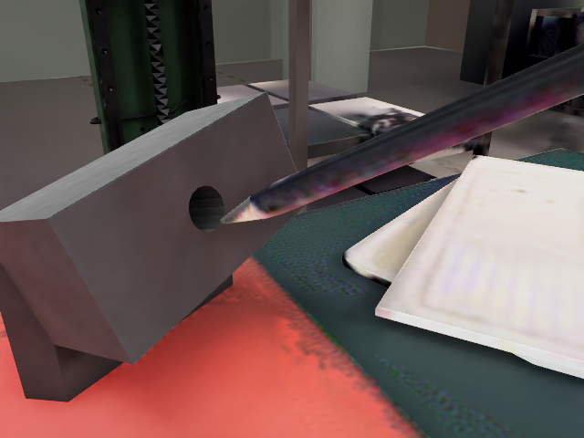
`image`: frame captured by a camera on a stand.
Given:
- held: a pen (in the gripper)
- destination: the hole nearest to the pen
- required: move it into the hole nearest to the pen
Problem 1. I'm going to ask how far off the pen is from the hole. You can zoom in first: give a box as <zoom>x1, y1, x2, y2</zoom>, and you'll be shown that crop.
<zoom>170, 140, 320, 290</zoom>
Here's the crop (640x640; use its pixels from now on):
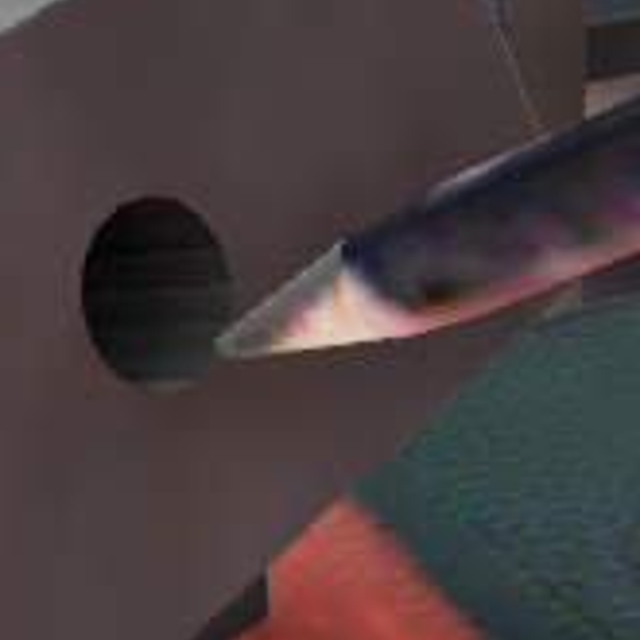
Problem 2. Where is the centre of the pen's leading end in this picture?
[224, 348]
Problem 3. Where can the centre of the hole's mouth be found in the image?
[159, 294]
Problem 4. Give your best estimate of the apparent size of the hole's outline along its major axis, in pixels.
196
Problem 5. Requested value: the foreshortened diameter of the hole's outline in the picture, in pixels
149
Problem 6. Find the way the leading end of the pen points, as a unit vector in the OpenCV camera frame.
[-0.76, 0.29, 0.59]
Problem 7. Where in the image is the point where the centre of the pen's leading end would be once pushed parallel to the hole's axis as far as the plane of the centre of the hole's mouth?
[174, 350]
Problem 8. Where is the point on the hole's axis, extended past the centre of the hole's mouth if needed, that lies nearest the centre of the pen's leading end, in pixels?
[209, 291]
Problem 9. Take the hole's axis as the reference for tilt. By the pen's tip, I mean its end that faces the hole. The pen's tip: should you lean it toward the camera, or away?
away
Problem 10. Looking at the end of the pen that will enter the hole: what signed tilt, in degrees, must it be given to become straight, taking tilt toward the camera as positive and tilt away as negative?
-2.6°
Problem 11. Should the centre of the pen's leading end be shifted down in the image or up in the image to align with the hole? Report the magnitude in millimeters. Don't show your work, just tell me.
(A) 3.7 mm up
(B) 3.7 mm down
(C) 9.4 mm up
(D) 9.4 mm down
A
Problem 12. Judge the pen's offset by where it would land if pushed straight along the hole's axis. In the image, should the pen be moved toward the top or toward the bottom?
Top
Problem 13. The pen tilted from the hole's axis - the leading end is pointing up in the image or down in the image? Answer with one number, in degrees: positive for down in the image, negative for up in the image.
14.8
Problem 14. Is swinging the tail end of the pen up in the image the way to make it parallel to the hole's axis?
no
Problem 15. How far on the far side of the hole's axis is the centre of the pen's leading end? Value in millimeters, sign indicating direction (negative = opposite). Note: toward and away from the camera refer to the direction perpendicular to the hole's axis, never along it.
1.0
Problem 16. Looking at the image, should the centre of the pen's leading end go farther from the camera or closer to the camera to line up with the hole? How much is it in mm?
1.0 mm closer
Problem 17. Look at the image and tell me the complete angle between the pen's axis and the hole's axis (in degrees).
15.1
